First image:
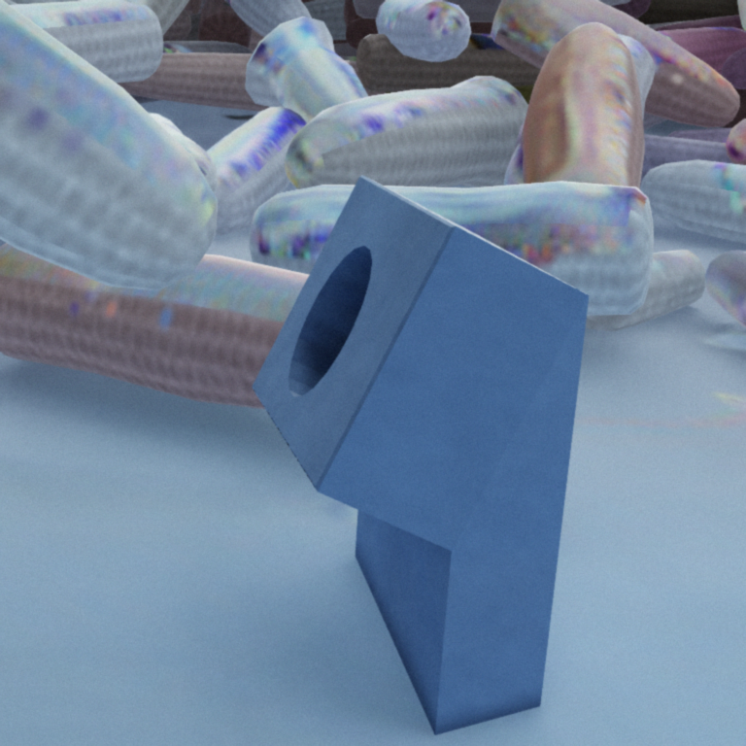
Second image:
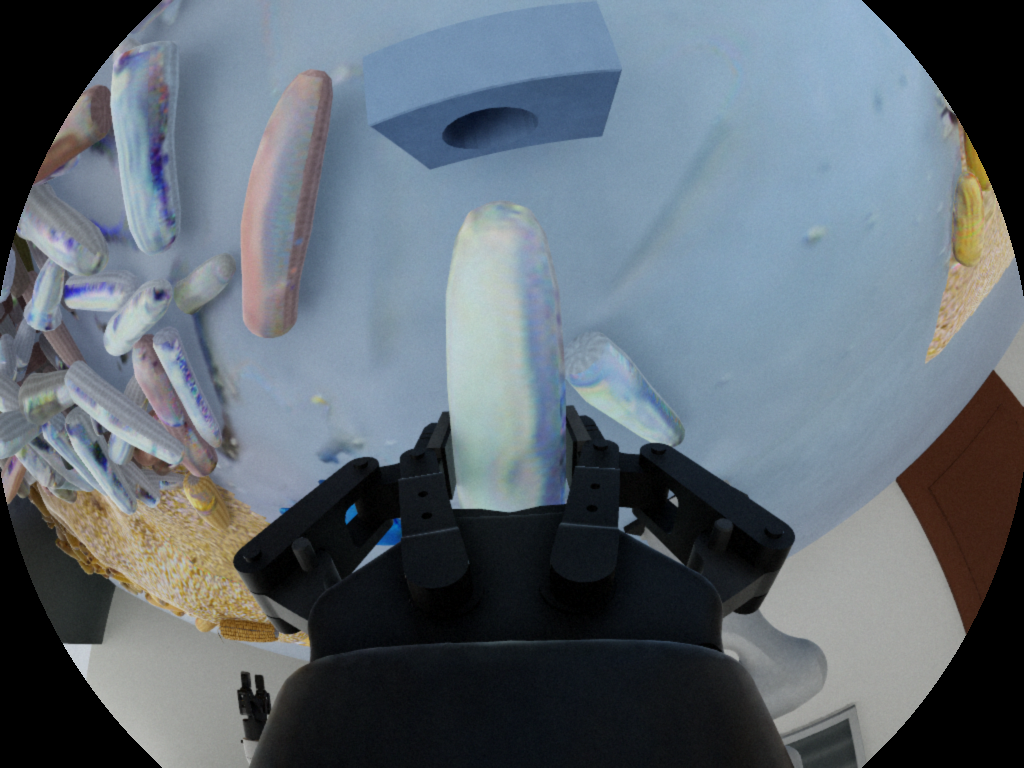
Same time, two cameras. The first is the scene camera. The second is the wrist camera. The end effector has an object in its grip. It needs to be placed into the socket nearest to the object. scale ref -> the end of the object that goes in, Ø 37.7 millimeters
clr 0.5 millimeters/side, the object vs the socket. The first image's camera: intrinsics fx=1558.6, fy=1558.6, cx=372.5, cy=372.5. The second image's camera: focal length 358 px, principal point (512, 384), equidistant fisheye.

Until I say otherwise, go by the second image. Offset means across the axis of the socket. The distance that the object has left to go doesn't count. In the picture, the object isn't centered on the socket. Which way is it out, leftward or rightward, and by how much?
Leftward, 2 mm
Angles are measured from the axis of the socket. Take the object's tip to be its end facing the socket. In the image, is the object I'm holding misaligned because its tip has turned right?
Yes
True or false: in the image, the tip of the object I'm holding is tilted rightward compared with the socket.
True
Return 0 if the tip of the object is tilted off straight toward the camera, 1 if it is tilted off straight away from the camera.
1
